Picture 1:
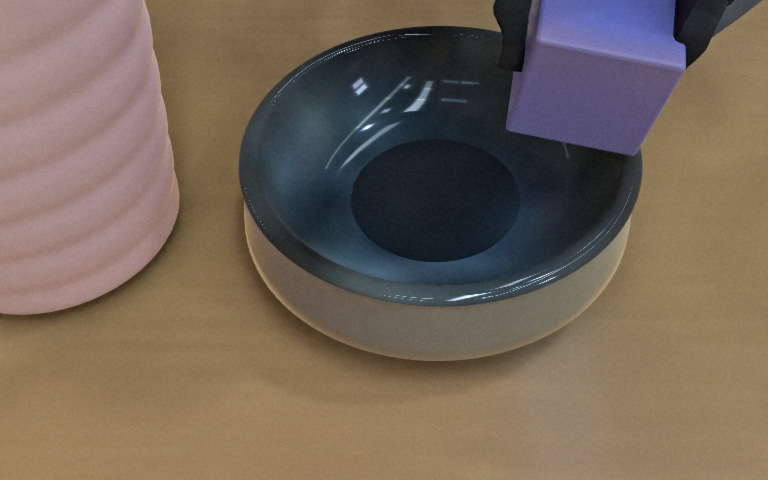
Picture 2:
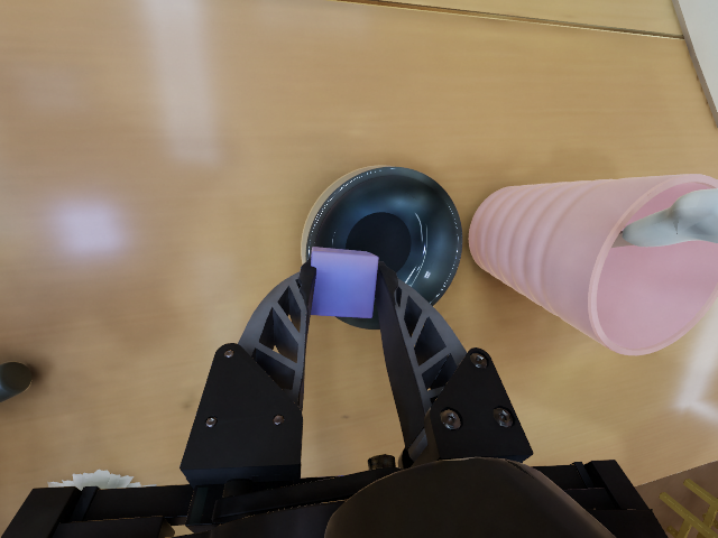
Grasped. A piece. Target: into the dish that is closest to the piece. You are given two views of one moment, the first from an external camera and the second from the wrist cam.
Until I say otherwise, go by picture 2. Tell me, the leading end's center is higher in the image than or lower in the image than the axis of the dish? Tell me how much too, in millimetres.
8.2 mm lower
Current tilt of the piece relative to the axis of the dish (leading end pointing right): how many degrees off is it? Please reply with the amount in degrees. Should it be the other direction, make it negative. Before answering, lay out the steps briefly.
Leading end at (338, 275)
20 mm back along its center line: (341, 282)
If it were straight, that would be at (345, 288)
The difference has a component of 4.0 px left
At about 2.1 px/mm, that's 4.0 / 2.1 = 1.9 mm
Its back end leans asin(1.9 / 20) = 5° that way, so its leading end points right
Answer: +5
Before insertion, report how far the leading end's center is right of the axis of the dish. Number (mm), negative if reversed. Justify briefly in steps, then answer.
Leading end at (338, 275), dish at (390, 254)
Gap along the axis ≈ 6.9 mm
Pushed straight in, it lands at (335, 272)
Its miss has a component of 54.4 px left
Scale that way ≈ 1.73 px/mm
Offset = 54.4 / 1.73 = 31.4 mm
Answer: -31.4
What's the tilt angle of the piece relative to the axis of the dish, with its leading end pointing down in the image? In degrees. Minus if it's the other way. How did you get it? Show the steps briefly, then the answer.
Leading end at (338, 275)
20 mm back along its center line: (341, 282)
If it were straight, that would be at (345, 288)
The difference has a component of 6.0 px up in the image
At about 2.01 px/mm, that's 6.0 / 2.01 = 3.0 mm
Its back end leans asin(3.0 / 20) = 9° that way, so its leading end points down in the image
Answer: +9
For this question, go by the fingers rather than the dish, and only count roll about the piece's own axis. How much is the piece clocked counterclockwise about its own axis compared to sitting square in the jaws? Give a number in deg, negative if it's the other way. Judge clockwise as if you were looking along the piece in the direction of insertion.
-2
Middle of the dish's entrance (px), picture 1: (437, 139)
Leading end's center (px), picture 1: (573, 98)
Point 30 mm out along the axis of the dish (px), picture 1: (443, 30)
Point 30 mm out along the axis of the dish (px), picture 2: (411, 268)
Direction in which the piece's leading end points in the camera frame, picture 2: [-0.15, -0.13, 0.98]
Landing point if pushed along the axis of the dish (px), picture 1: (568, 121)
